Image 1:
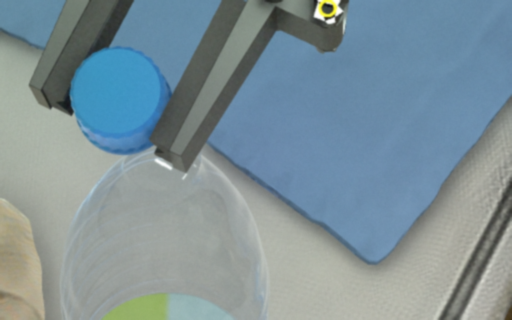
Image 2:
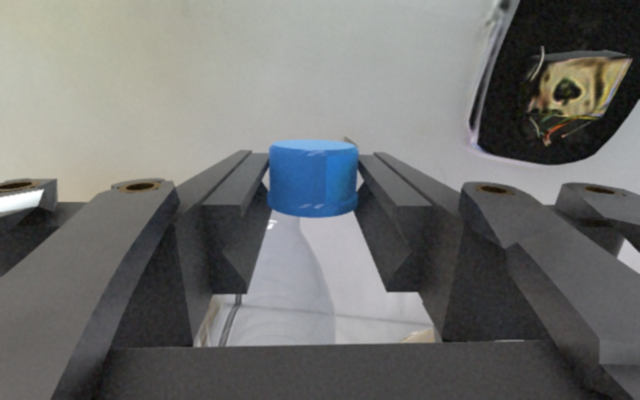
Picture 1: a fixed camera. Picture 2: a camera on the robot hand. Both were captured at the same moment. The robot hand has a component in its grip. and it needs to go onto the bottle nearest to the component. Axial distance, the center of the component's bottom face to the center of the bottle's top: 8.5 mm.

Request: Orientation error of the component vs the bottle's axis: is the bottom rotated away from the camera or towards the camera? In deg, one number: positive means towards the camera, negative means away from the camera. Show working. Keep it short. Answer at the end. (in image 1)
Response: Bottom at [124, 107]
20 mm back along its center line: [117, 91]
If it were straight, that would be at [123, 75]
The difference has a component of 14.3 px towards the camera
At about 2.64 px/mm, that's 14.3 / 2.64 = 5.4 mm
Its rear end leans asin(5.4 / 20) = 16° that way, so its bottom points away from the camera
Answer: -16
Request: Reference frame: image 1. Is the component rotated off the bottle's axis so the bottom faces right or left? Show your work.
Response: Bottom at [124, 107]
20 mm back along its center line: [117, 91]
If it were straight, that would be at [123, 75]
The difference has a component of 6.5 px left
At about 3.11 px/mm, that's 6.5 / 3.11 = 2.1 mm
Its rear end leans asin(2.1 / 20) = 6° that way, so its bottom points right
Answer: right
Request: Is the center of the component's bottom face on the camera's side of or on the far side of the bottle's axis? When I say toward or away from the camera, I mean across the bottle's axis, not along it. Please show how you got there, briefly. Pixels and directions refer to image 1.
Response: Image 1: bottom at [124, 107], bottle at [162, 156]
Image 2: bottom at [312, 201], bottle at [267, 207]
Let g be the gap along the axis, d the offset away from image 1's camera, and s the offset to the right in image 1
s ≈ -11.8 mm
In image 1 it looks 16.4 mm out along the axis: 0.49 g + 0.87 d + 0.02 s = 16.4
In image 2 it looks 1.7 mm out along the axis: 0.8 g - 0.55 d - 0.23 s = 1.7
Solving: g = 8.6 mm, d = 14.3 mm
Answer: far side
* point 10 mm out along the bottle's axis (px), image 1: [161, 141]
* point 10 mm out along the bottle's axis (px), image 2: [267, 186]
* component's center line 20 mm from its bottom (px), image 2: [313, 146]
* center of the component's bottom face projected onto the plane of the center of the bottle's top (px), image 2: [311, 219]
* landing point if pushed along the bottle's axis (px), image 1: [125, 120]
